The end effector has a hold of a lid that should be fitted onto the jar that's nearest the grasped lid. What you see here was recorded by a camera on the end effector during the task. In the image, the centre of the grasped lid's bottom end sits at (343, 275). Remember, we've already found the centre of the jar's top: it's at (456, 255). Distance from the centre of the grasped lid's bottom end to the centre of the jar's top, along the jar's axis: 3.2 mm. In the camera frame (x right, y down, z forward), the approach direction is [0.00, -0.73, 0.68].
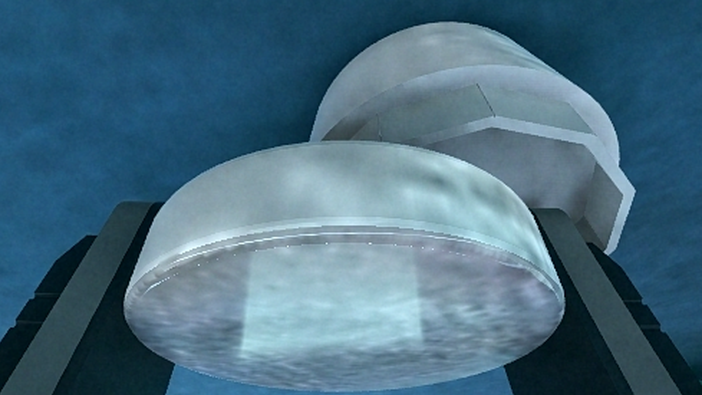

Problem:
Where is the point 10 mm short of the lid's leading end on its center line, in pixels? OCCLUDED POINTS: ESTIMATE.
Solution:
(343, 337)
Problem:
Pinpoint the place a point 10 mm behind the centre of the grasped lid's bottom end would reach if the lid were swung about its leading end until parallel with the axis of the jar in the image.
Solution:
(343, 333)
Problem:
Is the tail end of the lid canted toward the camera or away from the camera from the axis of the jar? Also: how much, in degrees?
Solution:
7° away
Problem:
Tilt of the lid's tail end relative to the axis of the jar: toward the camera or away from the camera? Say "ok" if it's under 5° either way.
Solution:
Away
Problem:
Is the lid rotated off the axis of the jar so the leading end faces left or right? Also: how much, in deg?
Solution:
1° right
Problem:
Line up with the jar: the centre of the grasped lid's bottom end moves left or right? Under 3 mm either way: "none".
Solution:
Right
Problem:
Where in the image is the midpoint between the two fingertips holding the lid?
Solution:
(342, 252)
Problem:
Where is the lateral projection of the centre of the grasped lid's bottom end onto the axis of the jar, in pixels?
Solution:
(461, 271)
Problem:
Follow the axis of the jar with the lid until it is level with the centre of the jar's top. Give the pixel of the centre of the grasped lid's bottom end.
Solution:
(343, 259)
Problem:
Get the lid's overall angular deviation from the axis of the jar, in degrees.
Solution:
7
